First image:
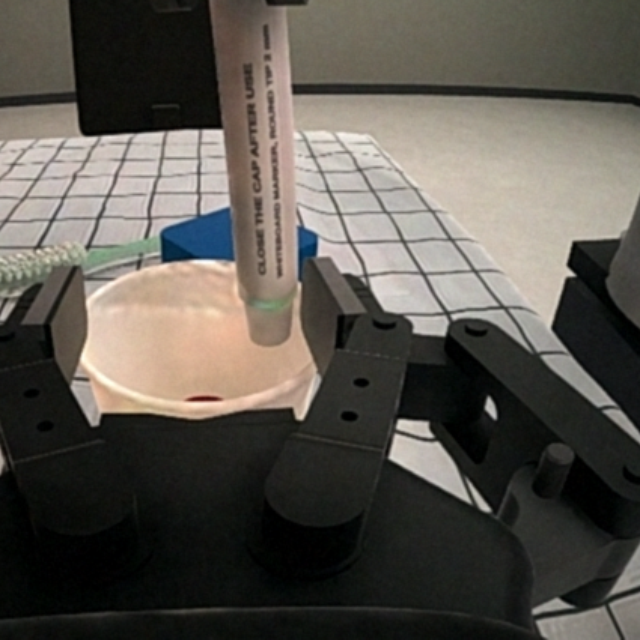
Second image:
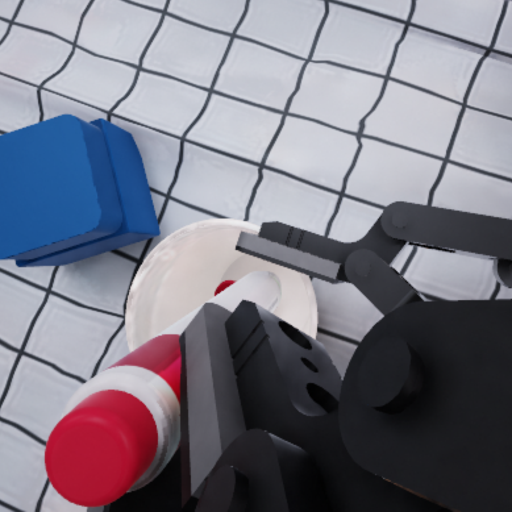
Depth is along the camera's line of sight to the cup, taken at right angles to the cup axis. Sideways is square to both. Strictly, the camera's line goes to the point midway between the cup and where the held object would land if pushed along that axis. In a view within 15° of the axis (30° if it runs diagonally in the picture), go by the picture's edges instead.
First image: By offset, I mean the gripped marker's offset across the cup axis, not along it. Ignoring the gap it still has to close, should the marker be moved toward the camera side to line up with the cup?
No
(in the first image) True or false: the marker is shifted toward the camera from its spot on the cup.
True
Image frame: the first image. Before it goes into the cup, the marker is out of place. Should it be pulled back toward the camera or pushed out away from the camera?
Pushed out
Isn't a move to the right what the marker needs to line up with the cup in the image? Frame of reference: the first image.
No
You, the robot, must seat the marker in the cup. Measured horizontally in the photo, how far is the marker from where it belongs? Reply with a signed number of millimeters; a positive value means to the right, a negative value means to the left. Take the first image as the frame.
+18.7 mm
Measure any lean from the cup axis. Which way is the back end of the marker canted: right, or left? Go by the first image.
It's canted left.
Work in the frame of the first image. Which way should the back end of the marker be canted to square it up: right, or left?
It should be canted right.
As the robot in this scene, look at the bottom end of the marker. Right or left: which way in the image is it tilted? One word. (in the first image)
right
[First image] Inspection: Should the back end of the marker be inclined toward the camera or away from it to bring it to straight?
The back end should be inclined 4° away from the camera.
